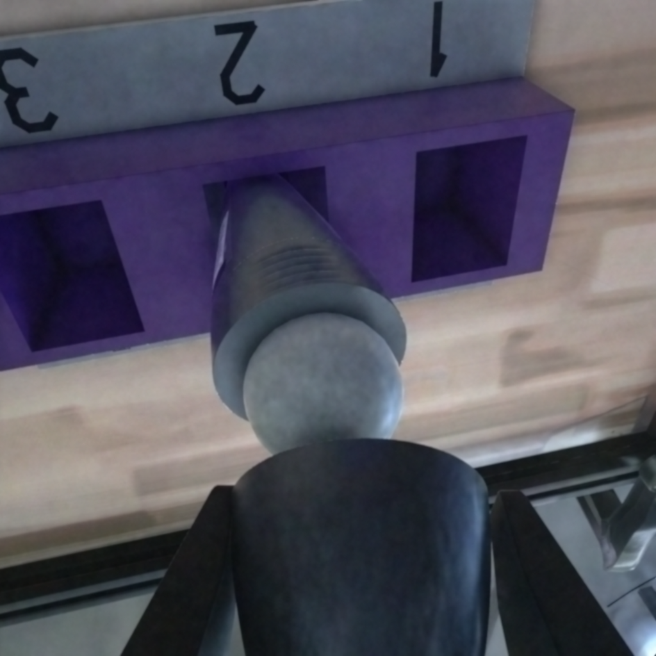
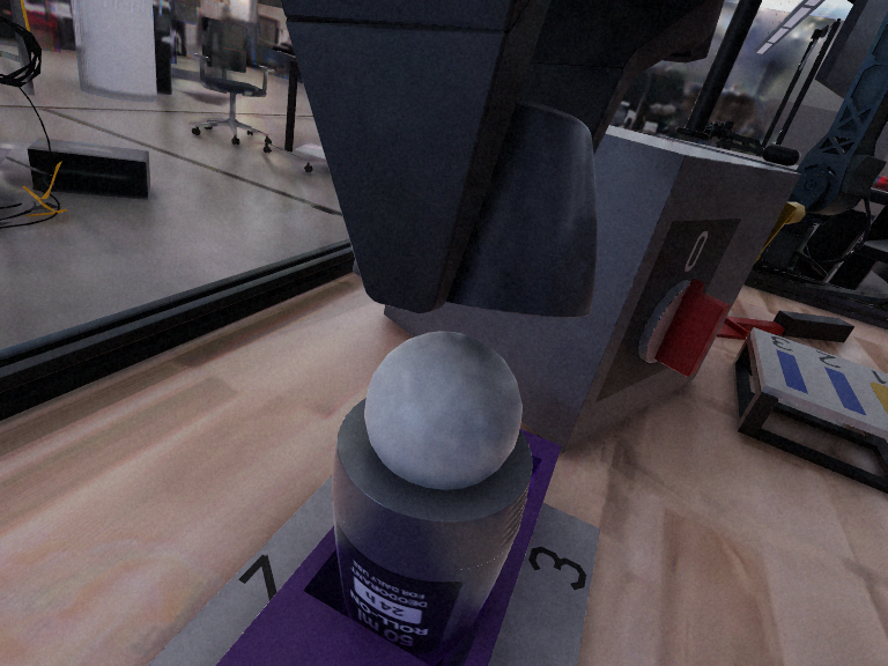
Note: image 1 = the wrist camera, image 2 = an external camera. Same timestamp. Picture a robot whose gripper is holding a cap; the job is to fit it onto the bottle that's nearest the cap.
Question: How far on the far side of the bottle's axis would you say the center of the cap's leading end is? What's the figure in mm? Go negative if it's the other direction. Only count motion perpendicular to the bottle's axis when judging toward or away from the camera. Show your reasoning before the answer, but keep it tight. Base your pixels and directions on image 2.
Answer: Image 2: leading end at [470, 289], bottle at [459, 342]
Image 1: leading end at [358, 506], bottle at [343, 452]
Let g be the gap along the axis, d the offset away from image 2's camera, and s the offset to the right in image 2
s ≈ -0.5 mm
In image 2 it looks 10.5 mm out along the axis: 0.89 g + 0.46 d = 10.5
In image 1 it looks -0.3 mm across the axis (right is positive): -0.99 d - 0.11 s = -0.3
Solving: g = 11.6 mm, d = 0.4 mm
=> 0.4
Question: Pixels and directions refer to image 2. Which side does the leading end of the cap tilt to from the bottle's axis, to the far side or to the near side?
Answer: near side
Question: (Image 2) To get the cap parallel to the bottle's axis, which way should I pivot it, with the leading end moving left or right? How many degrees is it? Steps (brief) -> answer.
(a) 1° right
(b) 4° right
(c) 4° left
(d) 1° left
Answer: Leading end at [470, 289]
20 mm back along its center line: [490, 181]
If it were straight, that would be at [497, 184]
The difference has a component of 7.6 px left
At about 5.62 px/mm, that's 7.6 / 5.62 = 1.4 mm
Its tail end leans asin(1.4 / 20) = 4° that way, so its leading end points right
=> c
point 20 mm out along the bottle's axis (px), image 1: [372, 546]
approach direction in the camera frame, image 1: [-0.22, -0.61, 0.76]
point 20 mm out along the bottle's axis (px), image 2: [484, 249]
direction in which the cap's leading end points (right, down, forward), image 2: [-0.17, 0.96, 0.21]
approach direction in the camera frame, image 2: [-0.21, 0.87, 0.45]
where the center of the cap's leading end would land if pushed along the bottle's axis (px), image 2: [457, 341]
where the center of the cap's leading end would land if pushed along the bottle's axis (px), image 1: [342, 455]
